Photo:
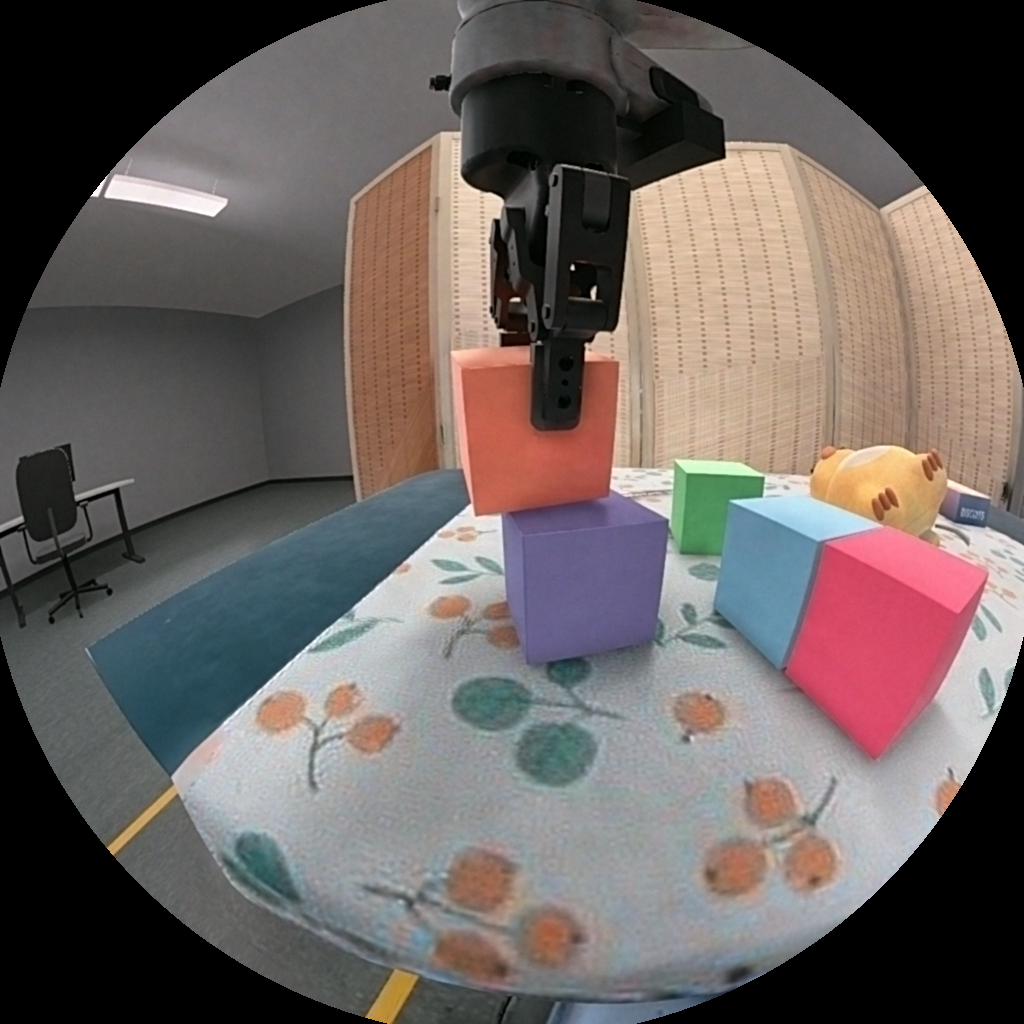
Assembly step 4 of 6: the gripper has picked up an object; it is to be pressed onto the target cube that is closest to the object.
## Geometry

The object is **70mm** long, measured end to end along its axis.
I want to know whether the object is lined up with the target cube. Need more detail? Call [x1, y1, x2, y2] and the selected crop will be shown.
[320, 220, 740, 640]
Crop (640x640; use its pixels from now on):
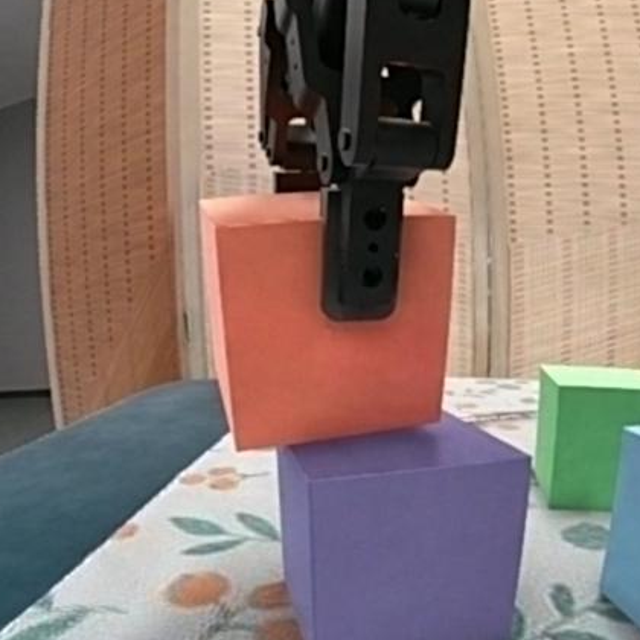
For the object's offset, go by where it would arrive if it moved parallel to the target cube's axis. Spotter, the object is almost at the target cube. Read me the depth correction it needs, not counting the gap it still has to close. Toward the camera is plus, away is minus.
+21 mm
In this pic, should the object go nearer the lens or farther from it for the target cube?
Nearer
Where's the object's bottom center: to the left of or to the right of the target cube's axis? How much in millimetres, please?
Left, 26 mm
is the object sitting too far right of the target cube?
no
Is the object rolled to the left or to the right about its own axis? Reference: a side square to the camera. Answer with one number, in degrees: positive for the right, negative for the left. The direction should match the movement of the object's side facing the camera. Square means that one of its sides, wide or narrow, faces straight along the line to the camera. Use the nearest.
+14.1
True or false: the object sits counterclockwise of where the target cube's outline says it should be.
True.
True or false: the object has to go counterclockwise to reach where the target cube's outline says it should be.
False.
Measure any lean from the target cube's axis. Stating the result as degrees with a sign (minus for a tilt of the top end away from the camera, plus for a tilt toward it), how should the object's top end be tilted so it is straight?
-15.9°
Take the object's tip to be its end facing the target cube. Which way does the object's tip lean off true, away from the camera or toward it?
Away
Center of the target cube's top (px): (390, 436)
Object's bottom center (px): (316, 390)
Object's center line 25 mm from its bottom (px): (315, 328)
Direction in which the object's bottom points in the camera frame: [0.04, 0.85, 0.53]
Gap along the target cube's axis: 12 mm
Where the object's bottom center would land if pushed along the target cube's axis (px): (317, 423)
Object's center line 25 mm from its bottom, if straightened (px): (313, 324)
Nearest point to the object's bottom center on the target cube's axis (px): (389, 400)
